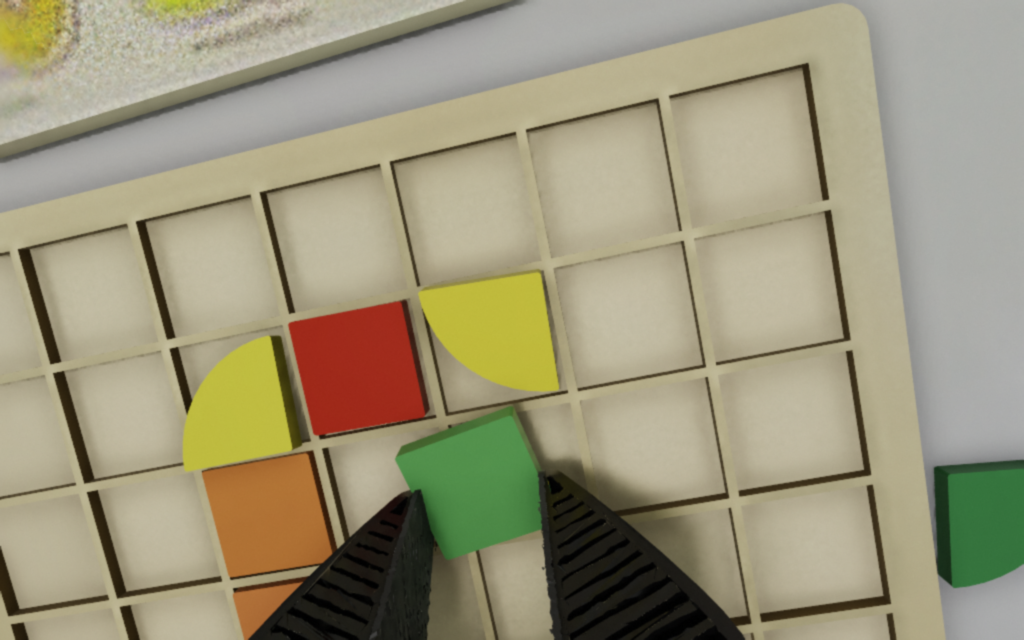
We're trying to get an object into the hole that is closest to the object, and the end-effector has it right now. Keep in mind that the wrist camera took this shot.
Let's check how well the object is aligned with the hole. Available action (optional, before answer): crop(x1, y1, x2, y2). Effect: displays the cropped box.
crop(390, 300, 730, 640)
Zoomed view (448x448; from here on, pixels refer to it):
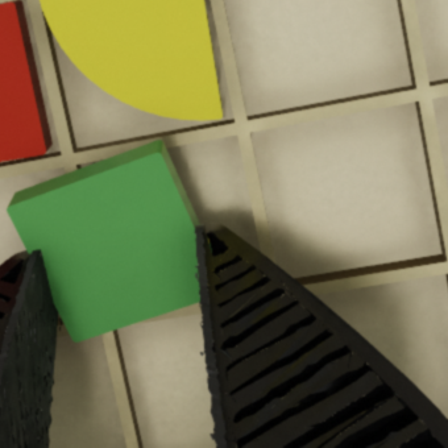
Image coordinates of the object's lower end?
(118, 235)
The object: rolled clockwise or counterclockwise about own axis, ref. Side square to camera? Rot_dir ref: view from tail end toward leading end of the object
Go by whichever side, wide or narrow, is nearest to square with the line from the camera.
Counterclockwise
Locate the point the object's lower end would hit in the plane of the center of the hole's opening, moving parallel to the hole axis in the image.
(123, 221)
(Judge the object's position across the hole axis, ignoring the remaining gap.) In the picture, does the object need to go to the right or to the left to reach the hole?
It needs to go to the right.
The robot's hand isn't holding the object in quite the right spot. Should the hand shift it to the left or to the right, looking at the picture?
It should shift it to the right.
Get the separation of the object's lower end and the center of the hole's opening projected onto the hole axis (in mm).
6 mm
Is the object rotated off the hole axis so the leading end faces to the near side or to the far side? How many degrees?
Near side, 8°
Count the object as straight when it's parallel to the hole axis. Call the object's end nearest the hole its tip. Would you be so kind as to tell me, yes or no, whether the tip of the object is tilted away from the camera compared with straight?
No
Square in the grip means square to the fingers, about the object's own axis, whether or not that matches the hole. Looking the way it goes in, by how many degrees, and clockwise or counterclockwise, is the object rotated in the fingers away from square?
It's rotated 12° counterclockwise away from square.
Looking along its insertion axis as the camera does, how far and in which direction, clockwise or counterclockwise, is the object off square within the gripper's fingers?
It's 12° counterclockwise off square in the fingers.
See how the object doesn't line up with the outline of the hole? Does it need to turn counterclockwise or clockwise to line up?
clockwise
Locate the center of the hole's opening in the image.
(172, 227)
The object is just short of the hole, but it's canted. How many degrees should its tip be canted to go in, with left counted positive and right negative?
-4°
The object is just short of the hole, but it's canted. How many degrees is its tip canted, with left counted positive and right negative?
+4°
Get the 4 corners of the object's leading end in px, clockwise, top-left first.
(12, 193), (161, 138), (223, 276), (78, 324)
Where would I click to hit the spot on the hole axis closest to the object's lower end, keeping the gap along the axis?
(169, 242)
